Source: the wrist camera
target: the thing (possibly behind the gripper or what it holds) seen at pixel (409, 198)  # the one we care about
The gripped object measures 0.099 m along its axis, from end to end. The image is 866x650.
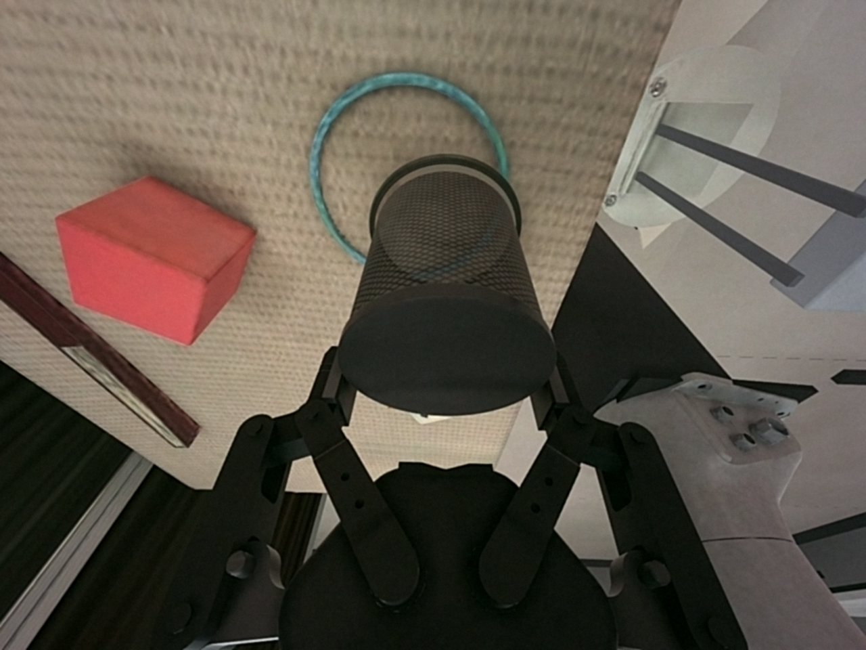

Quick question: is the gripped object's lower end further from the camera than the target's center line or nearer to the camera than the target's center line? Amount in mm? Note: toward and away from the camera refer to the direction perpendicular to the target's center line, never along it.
Further, 5.1 mm

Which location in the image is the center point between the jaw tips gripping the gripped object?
[443, 342]

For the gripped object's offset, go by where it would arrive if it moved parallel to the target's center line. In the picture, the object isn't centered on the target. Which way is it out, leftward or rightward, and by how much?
Rightward, 24.5 mm

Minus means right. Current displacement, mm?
-24.5 mm

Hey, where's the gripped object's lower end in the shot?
[444, 232]

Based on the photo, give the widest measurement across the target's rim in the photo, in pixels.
195 px

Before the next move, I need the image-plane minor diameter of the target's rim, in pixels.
182 px

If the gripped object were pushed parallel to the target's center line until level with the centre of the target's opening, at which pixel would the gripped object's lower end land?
[444, 211]

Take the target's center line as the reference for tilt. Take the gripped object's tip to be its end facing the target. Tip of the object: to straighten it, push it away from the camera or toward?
Away

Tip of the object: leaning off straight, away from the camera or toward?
Toward

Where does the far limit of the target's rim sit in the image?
[404, 275]

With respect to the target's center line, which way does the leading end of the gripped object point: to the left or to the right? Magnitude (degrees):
Left, 1°

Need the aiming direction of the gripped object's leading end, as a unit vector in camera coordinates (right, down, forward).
[0.03, -0.76, 0.64]

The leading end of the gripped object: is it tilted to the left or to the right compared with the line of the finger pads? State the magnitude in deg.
0°

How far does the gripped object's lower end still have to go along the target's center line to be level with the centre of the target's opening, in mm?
31.8 mm

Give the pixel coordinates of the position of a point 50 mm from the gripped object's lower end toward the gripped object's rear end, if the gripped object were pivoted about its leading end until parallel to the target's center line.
[444, 278]
